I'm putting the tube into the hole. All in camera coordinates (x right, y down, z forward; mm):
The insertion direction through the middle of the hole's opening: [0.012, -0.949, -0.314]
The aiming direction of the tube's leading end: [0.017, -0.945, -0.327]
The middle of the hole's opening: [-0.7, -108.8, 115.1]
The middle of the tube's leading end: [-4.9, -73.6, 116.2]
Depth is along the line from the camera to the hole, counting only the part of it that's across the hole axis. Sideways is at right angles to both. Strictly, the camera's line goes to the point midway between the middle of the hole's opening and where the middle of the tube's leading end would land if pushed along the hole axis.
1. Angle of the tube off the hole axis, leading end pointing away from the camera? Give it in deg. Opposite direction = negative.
-1
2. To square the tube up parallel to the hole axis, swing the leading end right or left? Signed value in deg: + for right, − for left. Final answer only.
0
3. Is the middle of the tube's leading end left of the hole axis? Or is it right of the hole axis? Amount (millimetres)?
4 mm left
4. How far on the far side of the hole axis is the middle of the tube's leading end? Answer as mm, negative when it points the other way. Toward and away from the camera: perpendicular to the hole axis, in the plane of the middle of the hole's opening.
-10
